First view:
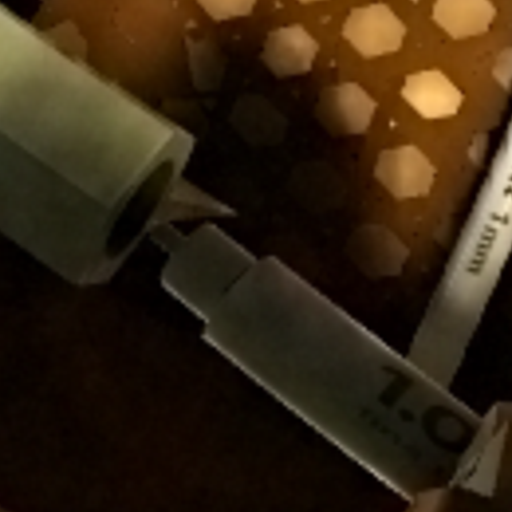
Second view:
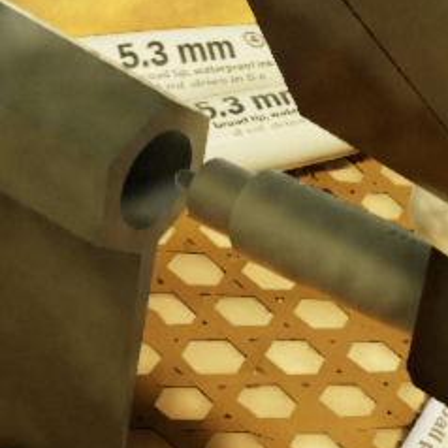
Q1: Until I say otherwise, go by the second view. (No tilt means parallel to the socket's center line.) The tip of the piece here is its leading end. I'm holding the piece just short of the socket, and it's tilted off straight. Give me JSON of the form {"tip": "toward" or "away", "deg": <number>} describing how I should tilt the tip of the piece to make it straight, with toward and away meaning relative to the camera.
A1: {"tip": "toward", "deg": 9}

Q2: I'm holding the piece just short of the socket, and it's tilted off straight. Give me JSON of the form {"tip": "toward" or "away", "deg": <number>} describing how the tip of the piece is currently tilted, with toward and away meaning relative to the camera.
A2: {"tip": "away", "deg": 9}

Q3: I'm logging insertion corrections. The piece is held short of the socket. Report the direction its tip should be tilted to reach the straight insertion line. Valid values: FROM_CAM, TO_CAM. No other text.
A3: TO_CAM

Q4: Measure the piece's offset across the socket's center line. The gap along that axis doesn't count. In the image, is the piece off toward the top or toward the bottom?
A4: Top

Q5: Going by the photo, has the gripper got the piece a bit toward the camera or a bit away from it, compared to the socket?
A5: A bit toward the camera, 2 mm.

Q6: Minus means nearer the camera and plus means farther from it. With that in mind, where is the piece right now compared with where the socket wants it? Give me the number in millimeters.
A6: -2 mm

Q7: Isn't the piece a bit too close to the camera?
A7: Yes

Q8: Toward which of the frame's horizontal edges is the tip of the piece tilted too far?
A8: Toward the bottom edge

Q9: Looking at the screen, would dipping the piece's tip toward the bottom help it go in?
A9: No

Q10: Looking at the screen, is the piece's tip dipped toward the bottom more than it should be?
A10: Yes
